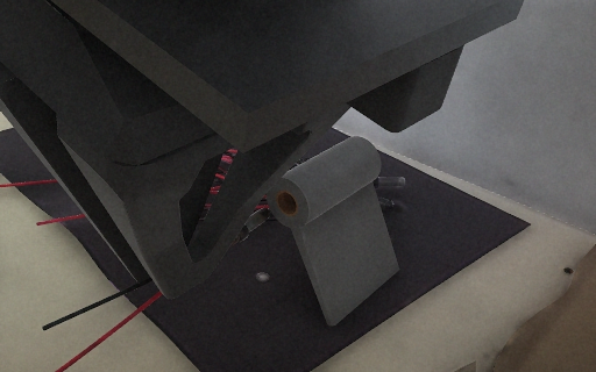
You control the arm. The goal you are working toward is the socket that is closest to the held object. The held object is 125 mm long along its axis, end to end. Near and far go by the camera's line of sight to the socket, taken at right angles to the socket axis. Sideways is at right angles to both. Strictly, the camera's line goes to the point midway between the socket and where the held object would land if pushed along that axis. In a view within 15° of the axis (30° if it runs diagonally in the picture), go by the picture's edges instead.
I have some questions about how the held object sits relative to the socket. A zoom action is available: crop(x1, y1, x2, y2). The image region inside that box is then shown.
crop(190, 160, 310, 280)
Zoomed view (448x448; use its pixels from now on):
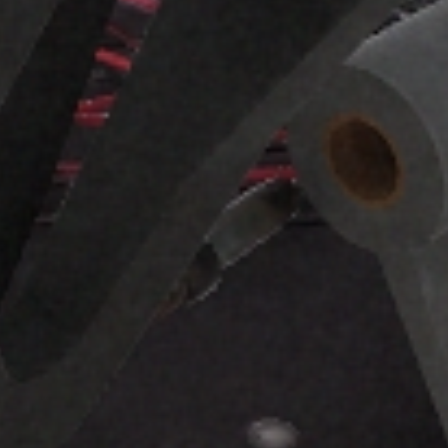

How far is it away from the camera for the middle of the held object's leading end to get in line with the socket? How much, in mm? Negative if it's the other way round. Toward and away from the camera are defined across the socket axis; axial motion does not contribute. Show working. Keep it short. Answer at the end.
Leading end at [290, 191], socket at [363, 160]
Gap along the axis ≈ 0.4 mm
Pushed straight in, it lands at [293, 189]
Its miss has a component of 74.5 px further from the camera
Scale that way ≈ 7.98 px/mm
Offset = 74.5 / 7.98 = 9.3 mm
=> -9.3

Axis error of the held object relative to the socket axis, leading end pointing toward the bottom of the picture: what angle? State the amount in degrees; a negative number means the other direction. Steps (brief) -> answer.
Leading end at [290, 191]
10 mm back along its center line: [208, 248]
If it were straight, that would be at [208, 239]
The difference has a component of 7.7 px toward the bottom of the picture
At about 12.37 px/mm, that's 7.7 / 12.37 = 0.6 mm
Its tail end leans asin(0.6 / 10) = 3° that way, so its leading end points toward the top of the picture
=> -3

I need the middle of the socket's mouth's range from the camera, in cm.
19.8 cm

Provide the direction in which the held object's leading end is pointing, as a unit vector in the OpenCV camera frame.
[0.63, -0.44, 0.64]

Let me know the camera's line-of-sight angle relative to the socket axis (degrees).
48°

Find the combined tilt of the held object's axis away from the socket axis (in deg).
5°
